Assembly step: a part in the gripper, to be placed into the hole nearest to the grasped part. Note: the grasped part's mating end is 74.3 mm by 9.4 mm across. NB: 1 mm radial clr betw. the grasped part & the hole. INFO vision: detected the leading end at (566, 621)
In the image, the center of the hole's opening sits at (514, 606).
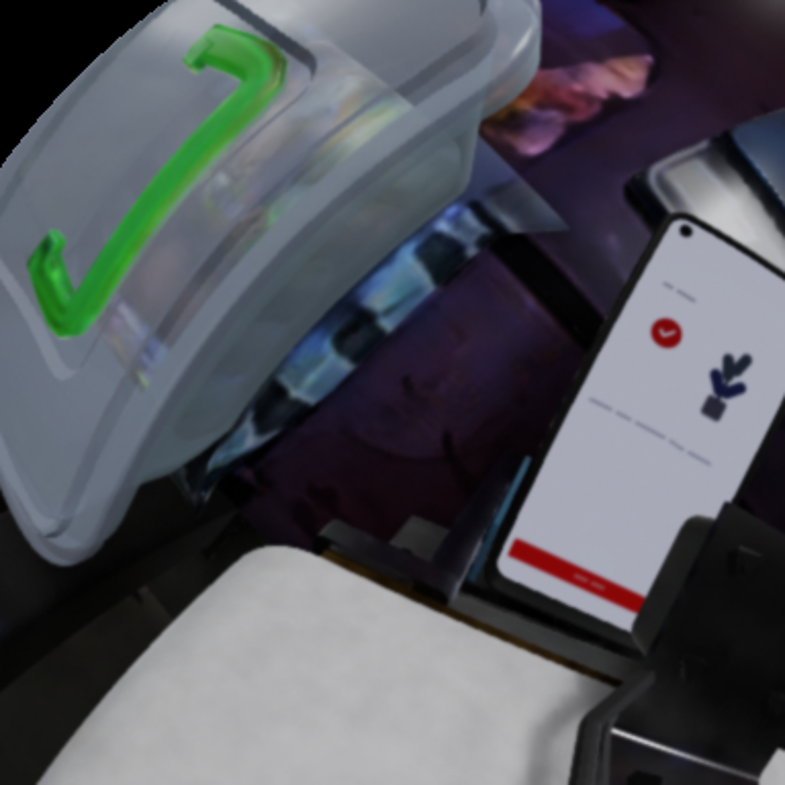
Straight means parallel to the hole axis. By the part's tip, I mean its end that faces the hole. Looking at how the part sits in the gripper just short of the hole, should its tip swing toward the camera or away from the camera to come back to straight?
Its tip should swing 2° away from the camera.

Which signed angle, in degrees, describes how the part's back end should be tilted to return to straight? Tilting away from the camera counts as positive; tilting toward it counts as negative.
-2°

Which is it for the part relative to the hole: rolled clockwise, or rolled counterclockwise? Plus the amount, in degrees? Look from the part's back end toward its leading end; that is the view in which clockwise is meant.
4° clockwise

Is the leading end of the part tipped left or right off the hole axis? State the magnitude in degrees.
1° left

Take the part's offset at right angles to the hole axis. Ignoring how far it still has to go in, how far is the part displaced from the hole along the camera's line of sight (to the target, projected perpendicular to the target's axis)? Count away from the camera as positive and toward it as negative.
-5.3 mm

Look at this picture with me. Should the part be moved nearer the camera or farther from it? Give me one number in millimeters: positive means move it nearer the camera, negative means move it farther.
-5.3 mm
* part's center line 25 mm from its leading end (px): (596, 563)
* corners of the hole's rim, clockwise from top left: (426, 566), (597, 632), (602, 644), (421, 576)
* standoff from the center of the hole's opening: 5.7 mm
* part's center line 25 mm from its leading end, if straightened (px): (595, 563)
